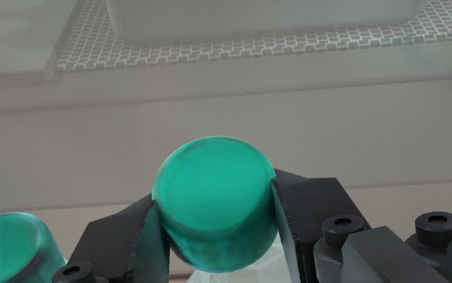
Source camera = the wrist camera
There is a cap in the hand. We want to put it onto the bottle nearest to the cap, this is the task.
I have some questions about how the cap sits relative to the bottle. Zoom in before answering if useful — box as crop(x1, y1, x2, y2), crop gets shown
crop(90, 33, 340, 283)
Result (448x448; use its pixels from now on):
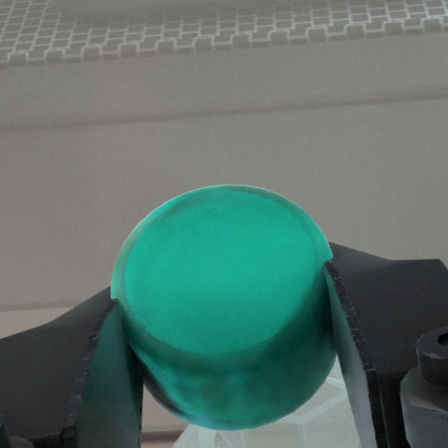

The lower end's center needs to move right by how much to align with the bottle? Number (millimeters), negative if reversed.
7.0

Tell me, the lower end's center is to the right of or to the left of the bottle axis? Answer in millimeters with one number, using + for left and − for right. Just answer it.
7.0

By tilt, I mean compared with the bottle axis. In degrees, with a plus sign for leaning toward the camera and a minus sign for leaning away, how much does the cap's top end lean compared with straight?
+12°

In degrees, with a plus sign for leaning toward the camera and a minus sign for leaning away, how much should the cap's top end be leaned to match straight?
-12°

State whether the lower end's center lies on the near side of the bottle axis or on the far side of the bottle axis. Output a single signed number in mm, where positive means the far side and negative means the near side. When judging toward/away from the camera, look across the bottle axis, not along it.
-2.6

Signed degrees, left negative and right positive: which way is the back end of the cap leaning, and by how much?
-3°

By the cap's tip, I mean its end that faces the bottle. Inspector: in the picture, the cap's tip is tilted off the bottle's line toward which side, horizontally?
Right

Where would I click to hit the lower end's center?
[236, 333]

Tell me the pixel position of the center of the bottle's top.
[285, 358]

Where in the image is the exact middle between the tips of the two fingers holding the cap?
[228, 276]

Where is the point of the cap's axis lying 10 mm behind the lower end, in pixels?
[227, 297]

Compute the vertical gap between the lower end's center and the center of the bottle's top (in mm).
10.0

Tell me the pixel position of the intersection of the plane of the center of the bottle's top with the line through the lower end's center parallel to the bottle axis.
[242, 376]

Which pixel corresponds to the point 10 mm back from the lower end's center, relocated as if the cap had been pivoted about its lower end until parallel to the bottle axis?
[229, 285]

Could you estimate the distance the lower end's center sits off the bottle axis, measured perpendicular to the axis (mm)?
7.5
